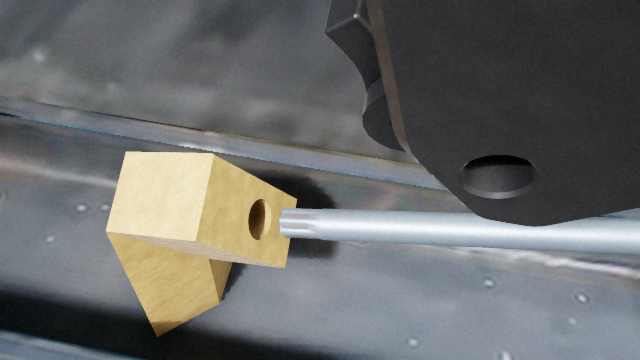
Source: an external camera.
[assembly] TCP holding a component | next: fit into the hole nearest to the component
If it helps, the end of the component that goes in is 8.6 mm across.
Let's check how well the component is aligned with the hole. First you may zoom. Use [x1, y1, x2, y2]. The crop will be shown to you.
[230, 150, 390, 310]
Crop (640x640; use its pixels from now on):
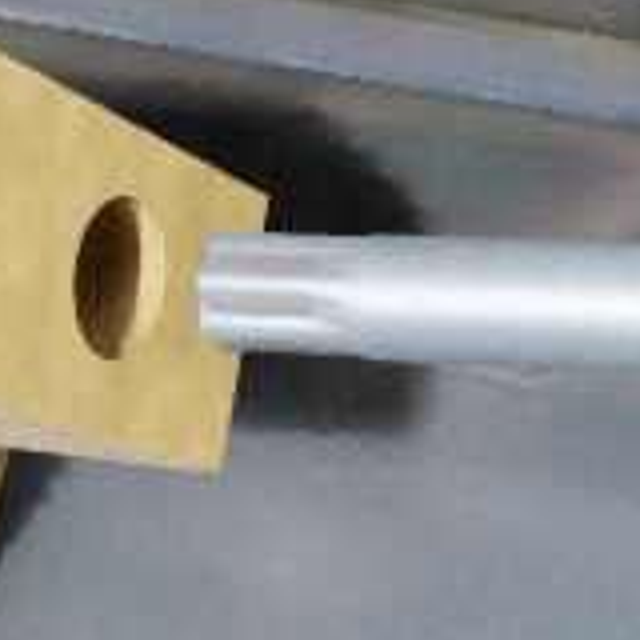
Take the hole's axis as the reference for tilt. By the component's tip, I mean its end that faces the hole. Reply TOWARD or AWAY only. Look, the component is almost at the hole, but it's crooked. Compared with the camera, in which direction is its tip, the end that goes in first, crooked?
TOWARD
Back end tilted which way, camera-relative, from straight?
Away from the camera.
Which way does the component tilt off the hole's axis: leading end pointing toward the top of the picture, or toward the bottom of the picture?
Down
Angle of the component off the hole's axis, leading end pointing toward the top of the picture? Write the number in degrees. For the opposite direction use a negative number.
-2
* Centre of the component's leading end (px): (210, 290)
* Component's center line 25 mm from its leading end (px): (564, 306)
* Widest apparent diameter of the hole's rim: 166 px
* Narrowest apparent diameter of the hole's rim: 91 px
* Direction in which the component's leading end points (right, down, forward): [-0.96, -0.02, 0.27]
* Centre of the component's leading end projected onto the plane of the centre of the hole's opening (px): (123, 283)
